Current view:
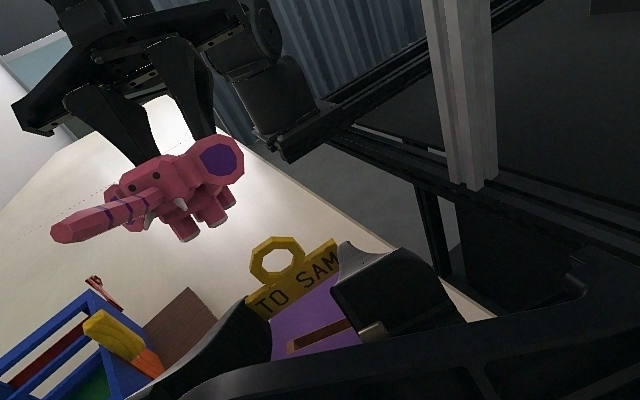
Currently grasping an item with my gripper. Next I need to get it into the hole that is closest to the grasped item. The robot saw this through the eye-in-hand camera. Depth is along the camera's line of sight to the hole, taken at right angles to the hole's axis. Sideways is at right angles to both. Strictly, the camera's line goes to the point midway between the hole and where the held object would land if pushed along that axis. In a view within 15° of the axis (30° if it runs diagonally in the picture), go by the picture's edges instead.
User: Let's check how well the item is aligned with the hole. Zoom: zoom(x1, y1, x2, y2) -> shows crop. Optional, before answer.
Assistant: zoom(230, 190, 420, 380)
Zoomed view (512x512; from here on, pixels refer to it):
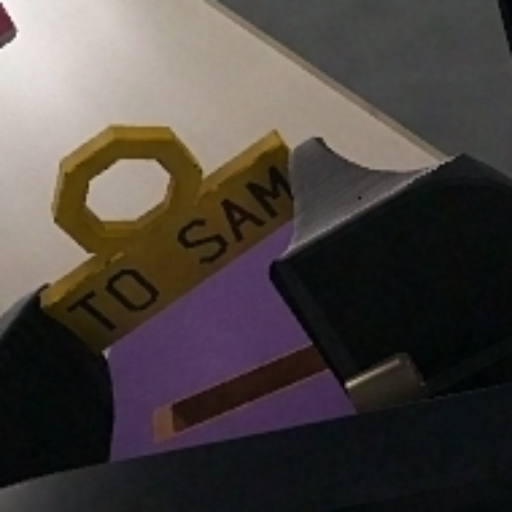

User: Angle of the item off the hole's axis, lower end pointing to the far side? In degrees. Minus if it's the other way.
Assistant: 1

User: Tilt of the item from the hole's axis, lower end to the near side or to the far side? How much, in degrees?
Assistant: 1° to the far side

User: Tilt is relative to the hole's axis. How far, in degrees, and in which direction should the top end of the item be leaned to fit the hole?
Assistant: 7° to the right

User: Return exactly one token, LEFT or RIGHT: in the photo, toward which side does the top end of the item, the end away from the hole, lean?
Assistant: LEFT

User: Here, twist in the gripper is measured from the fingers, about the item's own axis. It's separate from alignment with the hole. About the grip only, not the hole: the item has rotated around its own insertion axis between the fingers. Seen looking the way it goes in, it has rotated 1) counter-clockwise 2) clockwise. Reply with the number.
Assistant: 1

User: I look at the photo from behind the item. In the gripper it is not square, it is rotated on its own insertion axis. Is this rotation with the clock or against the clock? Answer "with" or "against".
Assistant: against

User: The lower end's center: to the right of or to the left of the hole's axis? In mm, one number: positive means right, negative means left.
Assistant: -3.6

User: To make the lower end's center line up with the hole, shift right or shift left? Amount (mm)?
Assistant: 3.6 mm right

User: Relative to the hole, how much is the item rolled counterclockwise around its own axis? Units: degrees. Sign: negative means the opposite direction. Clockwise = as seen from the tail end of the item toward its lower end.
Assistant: 9

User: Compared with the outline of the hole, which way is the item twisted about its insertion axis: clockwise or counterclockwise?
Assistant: It's twisted counterclockwise.

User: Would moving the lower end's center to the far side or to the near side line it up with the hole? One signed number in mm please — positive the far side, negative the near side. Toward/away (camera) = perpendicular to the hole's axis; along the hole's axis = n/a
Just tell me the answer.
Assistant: -6.4

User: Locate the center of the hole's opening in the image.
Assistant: (294, 367)

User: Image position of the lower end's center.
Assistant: (206, 270)

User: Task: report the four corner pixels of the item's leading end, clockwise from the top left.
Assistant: (90, 341), (316, 184), (325, 198), (94, 359)

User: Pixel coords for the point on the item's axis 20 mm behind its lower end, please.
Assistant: (146, 209)

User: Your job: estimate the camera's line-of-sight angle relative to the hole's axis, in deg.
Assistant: 36

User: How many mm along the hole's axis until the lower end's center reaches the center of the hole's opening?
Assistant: 28.3 mm

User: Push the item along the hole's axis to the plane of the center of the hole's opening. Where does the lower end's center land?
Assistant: (264, 355)

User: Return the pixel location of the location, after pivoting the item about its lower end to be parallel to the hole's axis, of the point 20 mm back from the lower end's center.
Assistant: (157, 199)
